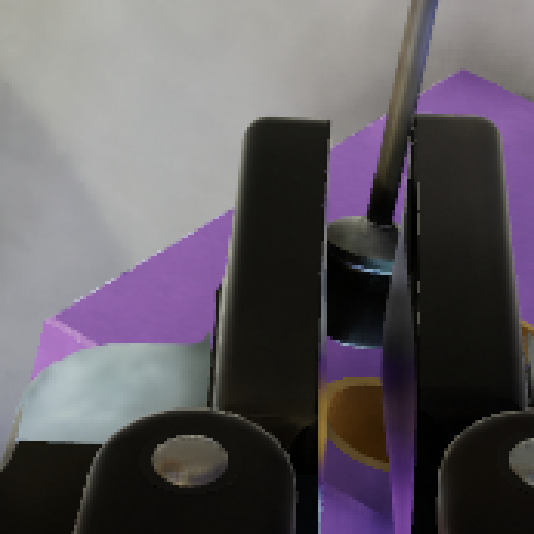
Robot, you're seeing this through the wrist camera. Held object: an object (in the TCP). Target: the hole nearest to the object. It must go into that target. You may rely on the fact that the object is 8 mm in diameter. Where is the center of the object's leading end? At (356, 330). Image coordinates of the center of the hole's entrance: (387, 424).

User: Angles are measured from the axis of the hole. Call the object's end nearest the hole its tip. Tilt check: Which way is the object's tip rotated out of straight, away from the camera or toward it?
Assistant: The tip is rotated 8° toward the camera.

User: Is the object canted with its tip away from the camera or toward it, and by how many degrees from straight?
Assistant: Tip toward the camera, 8°

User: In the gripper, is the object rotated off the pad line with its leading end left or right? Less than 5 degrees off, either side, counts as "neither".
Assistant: left

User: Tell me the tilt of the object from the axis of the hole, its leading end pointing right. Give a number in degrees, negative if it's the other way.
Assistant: 6

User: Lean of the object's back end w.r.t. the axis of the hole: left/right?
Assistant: left

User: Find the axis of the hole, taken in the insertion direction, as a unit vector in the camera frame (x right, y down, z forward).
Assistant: [-0.23, 0.84, 0.50]

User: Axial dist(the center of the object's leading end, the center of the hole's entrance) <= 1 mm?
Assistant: no

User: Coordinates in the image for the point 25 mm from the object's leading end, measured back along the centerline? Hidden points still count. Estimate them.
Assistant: (419, 25)

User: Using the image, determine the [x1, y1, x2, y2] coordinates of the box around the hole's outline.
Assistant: [326, 384, 449, 465]

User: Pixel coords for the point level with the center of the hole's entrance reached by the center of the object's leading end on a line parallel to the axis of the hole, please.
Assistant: (322, 433)

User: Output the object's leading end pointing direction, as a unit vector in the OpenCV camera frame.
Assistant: [-0.16, 0.92, 0.36]

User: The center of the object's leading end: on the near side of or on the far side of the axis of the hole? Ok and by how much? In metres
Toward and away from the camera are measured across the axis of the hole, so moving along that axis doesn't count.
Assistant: near side, 0.0043 m

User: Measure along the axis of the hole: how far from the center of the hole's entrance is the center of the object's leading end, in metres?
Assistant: 0.0104 m

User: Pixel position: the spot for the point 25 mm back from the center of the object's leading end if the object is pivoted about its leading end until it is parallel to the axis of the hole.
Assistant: (448, 50)
